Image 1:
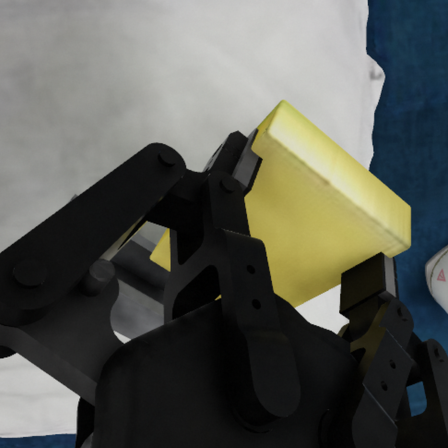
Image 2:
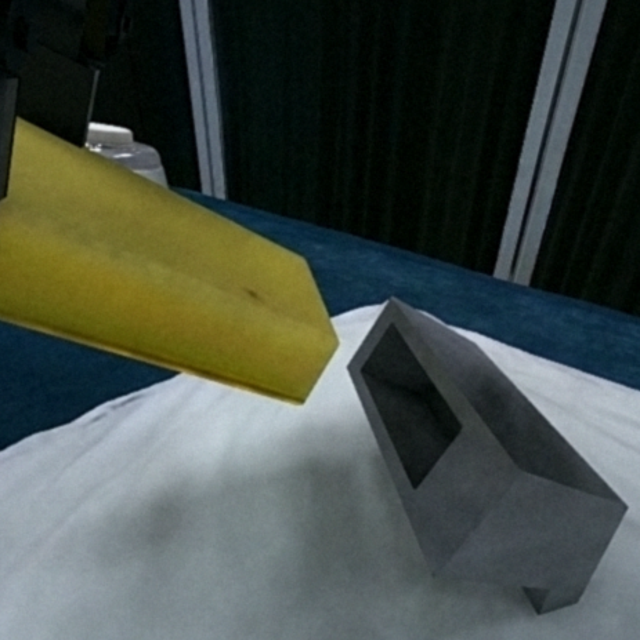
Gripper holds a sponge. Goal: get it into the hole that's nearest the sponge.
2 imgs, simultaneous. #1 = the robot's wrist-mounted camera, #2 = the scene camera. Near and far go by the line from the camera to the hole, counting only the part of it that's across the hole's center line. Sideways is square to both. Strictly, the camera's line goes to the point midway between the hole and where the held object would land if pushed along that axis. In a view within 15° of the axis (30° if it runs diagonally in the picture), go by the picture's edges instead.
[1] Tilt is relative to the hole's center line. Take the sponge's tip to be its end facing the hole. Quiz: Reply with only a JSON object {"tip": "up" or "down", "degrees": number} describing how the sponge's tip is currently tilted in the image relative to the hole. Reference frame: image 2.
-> {"tip": "up", "degrees": 1.7}
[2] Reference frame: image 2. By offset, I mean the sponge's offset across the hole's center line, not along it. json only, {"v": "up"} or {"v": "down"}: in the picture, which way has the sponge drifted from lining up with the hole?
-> {"v": "up"}
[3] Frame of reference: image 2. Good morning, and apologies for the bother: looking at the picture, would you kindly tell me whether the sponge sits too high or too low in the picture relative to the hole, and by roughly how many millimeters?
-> Too high, by 9.5 mm
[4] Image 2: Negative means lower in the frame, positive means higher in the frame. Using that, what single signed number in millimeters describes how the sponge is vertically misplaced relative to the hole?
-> +9.5 mm
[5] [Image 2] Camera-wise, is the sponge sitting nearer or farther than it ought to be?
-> farther
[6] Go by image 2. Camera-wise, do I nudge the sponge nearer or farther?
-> nearer
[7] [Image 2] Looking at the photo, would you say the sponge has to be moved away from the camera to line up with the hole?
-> No
